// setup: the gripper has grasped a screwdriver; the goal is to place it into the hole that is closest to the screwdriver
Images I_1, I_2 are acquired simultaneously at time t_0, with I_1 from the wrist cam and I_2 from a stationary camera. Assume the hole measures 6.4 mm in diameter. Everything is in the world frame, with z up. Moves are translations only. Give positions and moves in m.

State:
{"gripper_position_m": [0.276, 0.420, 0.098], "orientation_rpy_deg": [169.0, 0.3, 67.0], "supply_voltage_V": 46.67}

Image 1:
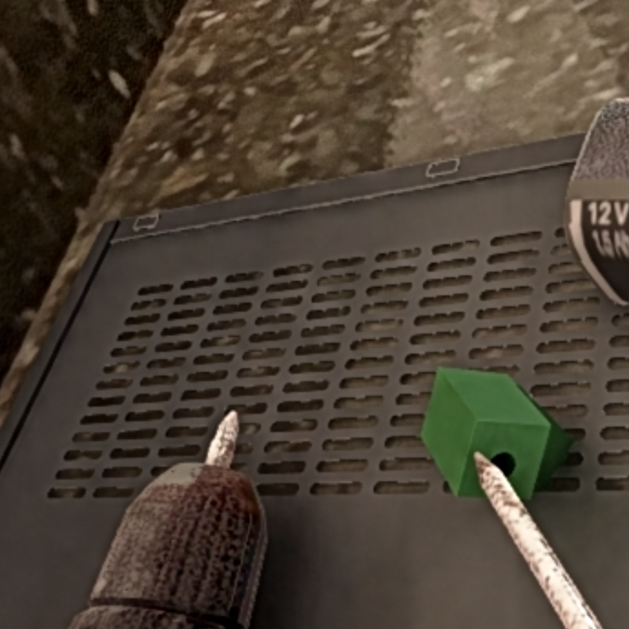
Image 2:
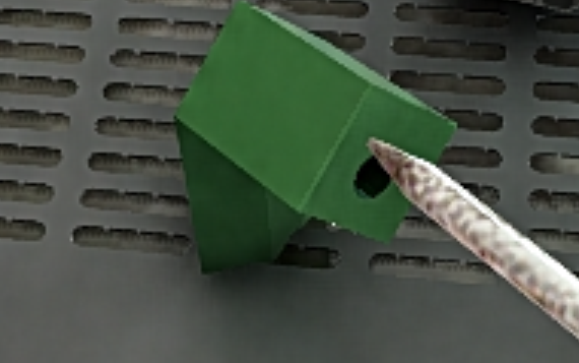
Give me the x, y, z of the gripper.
[0.276, 0.420, 0.098]
